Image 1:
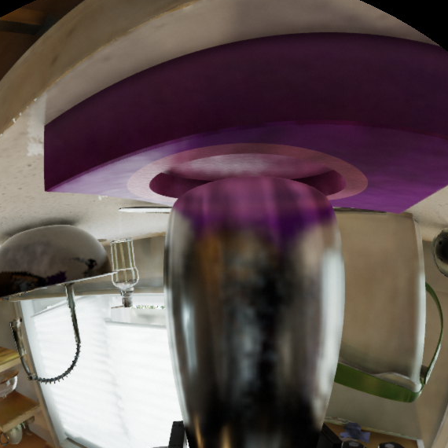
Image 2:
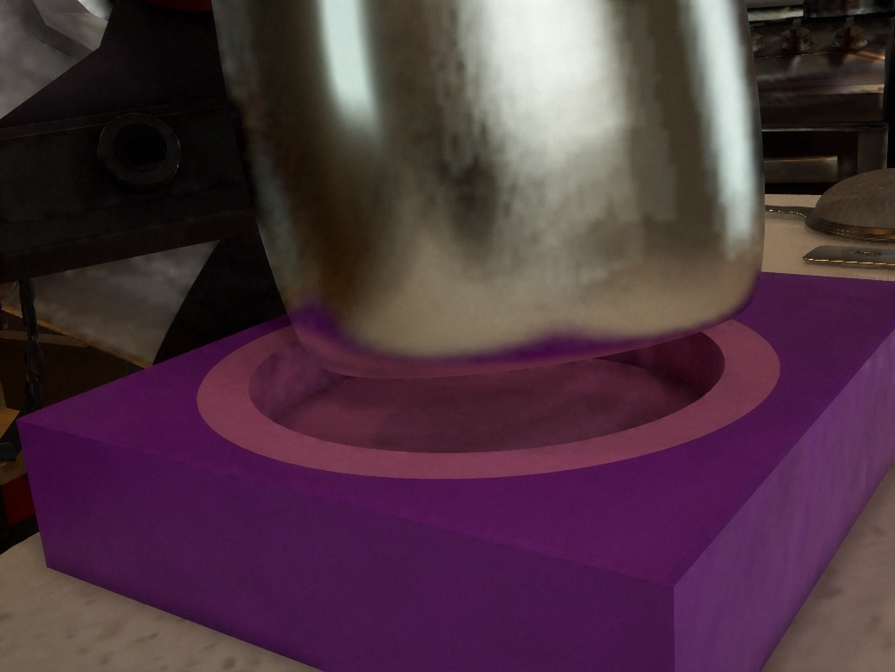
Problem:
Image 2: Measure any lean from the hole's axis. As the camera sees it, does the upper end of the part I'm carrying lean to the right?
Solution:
No

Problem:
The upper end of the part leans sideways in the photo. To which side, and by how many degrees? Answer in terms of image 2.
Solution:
Left, 5°

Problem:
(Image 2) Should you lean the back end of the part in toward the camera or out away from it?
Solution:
toward

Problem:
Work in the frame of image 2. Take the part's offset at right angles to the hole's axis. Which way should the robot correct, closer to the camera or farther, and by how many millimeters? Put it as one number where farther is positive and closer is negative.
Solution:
+9 mm

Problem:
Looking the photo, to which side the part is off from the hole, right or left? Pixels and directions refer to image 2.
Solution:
Right

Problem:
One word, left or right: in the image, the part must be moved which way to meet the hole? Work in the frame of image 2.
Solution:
left
